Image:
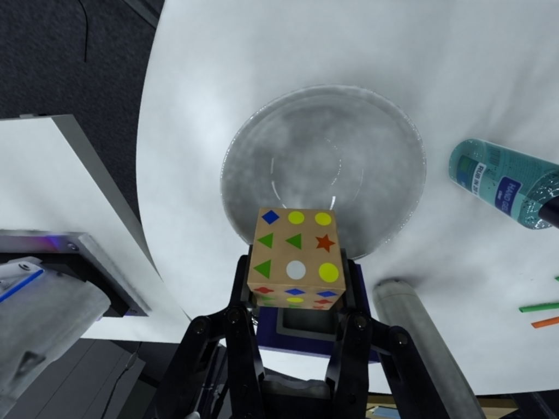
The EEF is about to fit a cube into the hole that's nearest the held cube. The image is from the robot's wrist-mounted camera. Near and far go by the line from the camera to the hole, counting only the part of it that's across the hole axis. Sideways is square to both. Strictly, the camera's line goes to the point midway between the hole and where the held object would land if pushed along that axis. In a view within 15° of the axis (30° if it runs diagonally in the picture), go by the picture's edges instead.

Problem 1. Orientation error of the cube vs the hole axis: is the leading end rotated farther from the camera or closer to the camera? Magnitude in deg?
7° farther
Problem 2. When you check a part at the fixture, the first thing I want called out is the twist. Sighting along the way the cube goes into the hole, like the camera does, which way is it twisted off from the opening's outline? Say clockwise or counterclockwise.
counterclockwise
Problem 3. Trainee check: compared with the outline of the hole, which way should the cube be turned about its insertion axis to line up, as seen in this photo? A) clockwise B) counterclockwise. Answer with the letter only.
A
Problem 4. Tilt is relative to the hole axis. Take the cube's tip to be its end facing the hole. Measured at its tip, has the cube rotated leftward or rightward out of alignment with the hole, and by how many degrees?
Rightward, 5°
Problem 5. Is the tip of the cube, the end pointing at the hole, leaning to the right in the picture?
Yes
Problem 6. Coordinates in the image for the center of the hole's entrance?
(310, 300)
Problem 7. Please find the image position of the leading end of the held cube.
(293, 273)
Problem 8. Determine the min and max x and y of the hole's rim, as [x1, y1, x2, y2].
[282, 271, 340, 335]
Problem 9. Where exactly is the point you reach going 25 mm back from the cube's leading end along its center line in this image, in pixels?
(294, 260)
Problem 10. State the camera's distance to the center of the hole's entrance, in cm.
22.7 cm
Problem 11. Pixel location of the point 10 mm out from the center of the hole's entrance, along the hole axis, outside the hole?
(312, 297)
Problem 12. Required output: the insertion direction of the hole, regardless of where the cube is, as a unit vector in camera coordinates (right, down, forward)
[-0.10, 0.67, 0.74]
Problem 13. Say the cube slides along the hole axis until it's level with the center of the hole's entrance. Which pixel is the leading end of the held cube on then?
(285, 296)
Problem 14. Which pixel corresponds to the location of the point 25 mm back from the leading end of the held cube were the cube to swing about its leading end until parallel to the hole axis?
(299, 259)
